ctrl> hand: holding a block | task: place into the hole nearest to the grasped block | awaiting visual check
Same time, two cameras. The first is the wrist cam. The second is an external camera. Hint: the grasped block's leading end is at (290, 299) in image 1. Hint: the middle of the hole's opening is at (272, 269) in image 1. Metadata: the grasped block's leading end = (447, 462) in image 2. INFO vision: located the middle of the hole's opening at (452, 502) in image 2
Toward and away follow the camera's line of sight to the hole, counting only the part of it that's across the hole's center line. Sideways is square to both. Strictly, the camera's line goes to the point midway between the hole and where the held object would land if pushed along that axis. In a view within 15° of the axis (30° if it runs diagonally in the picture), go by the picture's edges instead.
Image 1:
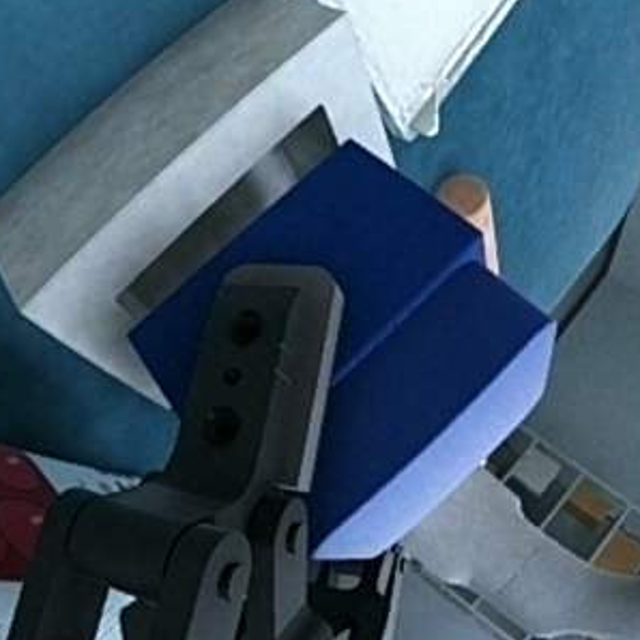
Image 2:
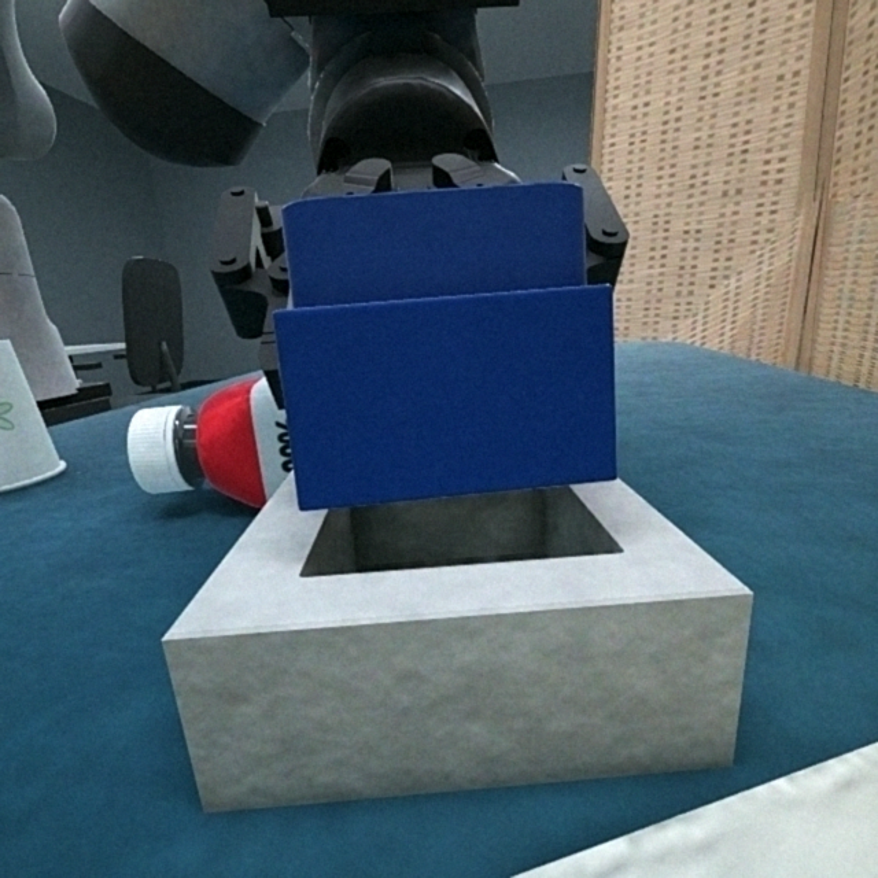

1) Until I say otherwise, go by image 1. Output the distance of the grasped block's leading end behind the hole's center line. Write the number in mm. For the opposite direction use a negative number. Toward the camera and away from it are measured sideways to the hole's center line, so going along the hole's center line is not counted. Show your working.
Image 1: leading end at (290, 299), hole at (272, 269)
Image 2: leading end at (447, 462), hole at (452, 502)
Let g be the gap along the axis, d the offset away from image 1's camera, and s the offset downward in image 1
s ≈ 2.9 mm
In image 1 it looks 8.1 mm out along the axis: 0.8 g + 0.59 d - 0.01 s = 8.1
In image 2 it looks -0.5 mm across the axis (right is positive): -0.98 d - 0.19 s = -0.5
Solving: g = 10.2 mm, d = -0.1 mm
Answer: -0.1

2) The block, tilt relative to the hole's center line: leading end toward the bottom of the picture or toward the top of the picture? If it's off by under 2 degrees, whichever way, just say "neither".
Up

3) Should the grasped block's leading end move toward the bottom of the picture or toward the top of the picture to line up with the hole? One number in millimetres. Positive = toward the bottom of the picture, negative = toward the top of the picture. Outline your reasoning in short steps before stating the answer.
Leading end at (290, 299), hole at (272, 269)
Gap along the axis ≈ 10.1 mm
Pushed straight in, it lands at (265, 278)
Its miss has a component of 11.0 px toward the bottom of the picture
Scale that way ≈ 3.83 px/mm
Offset = 11.0 / 3.83 = 2.9 mm
Answer: -2.9
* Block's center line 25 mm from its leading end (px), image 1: (354, 365)
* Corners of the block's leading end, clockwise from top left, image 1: (123, 335), (350, 135), (403, 272), (247, 415)
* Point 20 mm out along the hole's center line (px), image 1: (324, 312)
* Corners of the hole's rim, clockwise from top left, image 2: (345, 470), (544, 456), (626, 552), (297, 578)
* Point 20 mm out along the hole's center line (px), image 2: (447, 427)
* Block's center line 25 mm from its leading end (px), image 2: (439, 365)
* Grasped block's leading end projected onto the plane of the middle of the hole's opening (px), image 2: (449, 498)
